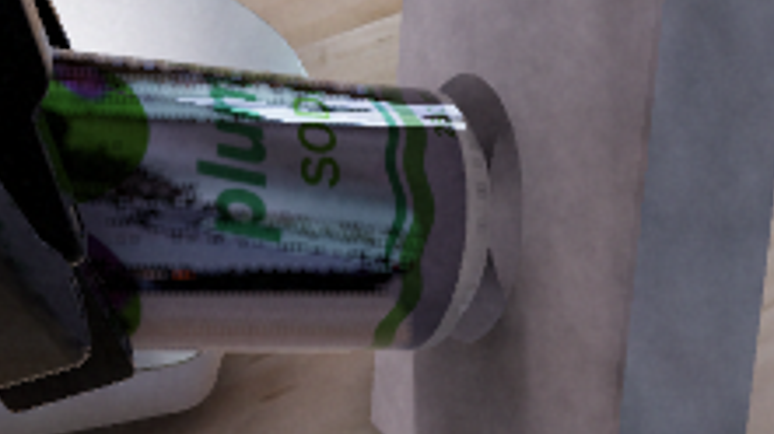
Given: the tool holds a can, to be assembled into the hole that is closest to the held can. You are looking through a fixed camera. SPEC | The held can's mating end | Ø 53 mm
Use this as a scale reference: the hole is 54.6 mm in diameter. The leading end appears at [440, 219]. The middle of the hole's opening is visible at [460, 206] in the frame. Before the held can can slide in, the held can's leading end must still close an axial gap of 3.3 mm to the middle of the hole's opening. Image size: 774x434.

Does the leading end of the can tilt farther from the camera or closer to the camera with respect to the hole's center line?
Farther
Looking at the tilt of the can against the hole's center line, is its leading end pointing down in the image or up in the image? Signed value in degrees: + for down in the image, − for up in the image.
3
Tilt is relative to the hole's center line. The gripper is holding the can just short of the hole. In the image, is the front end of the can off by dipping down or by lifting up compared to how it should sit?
down
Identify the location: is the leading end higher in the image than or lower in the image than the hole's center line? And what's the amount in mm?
Lower, 2.7 mm
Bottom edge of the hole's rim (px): [460, 341]
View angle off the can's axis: 63°
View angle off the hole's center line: 65°
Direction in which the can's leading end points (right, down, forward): [0.89, 0.07, 0.44]
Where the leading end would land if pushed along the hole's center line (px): [454, 219]
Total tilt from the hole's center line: 4°
